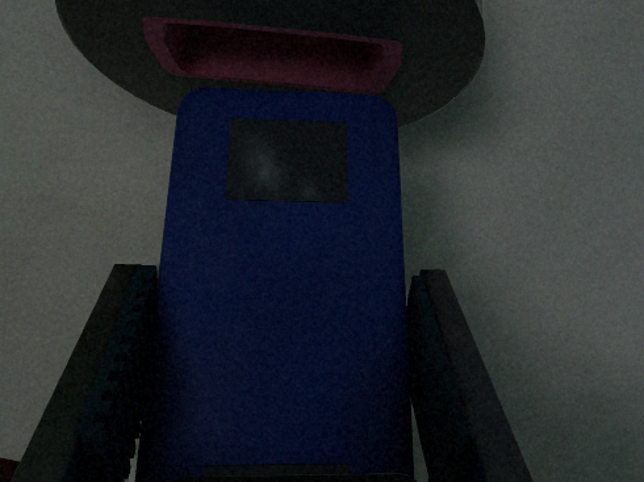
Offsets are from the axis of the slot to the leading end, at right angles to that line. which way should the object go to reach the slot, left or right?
left

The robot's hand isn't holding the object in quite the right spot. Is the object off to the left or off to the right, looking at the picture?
It's off to the right.

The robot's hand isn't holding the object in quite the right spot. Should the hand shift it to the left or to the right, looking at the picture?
It should shift it to the left.

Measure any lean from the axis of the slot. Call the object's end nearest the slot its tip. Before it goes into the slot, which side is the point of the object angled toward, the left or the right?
It's angled toward the left.

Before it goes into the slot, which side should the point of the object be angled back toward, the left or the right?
It should be angled back toward the right.

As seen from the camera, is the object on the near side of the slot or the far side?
far

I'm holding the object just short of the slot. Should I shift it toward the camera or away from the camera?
I should shift it toward the camera.

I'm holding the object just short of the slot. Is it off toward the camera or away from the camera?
It's off away from the camera.
